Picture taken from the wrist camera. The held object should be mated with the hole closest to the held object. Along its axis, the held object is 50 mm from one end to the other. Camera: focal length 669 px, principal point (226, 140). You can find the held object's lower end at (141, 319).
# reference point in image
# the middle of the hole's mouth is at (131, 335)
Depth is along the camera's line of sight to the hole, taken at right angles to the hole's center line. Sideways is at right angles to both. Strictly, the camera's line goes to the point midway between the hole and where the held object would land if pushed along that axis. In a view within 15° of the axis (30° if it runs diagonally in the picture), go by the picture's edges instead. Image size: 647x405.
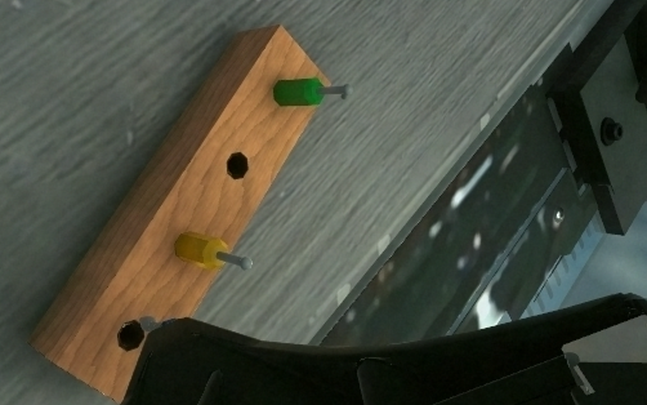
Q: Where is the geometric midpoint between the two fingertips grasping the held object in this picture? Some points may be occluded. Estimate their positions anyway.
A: (202, 335)
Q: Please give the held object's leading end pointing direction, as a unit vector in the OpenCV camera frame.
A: [-0.57, -0.03, 0.82]
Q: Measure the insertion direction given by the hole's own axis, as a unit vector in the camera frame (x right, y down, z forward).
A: [-0.58, -0.02, 0.81]
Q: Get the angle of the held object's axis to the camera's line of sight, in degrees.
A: 31.6°
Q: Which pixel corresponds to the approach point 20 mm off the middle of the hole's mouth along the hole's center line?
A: (164, 354)
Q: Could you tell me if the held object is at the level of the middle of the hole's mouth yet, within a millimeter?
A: no
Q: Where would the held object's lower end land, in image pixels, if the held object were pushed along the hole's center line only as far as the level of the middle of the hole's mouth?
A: (132, 315)
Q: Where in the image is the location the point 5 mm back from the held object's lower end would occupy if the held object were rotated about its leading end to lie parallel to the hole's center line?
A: (149, 323)
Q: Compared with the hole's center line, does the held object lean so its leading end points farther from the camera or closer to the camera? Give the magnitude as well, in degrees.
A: farther, 0.8°
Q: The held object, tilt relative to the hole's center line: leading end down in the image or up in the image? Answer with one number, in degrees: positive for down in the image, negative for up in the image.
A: -1.1
